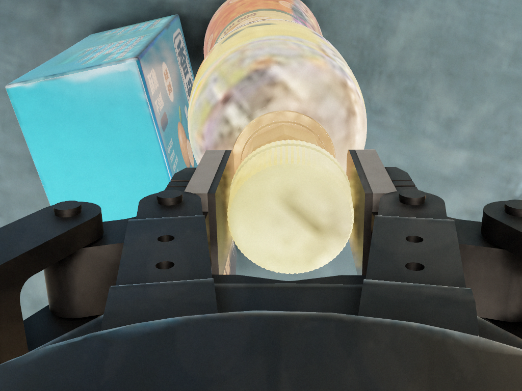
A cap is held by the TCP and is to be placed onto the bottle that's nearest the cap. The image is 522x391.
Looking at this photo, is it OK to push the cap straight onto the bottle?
No. Tilt the cap's back end 4 degrees to the right, pivoting on its leading end. Move the cap 3 mm further from the camera. Then push it straight on.
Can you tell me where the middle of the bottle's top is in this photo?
(285, 176)
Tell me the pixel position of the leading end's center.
(290, 196)
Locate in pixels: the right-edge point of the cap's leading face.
(350, 190)
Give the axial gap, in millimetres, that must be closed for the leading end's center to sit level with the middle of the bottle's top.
22 mm
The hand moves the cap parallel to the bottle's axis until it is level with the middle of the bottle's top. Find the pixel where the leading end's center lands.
(286, 167)
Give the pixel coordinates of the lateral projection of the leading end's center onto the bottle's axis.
(289, 206)
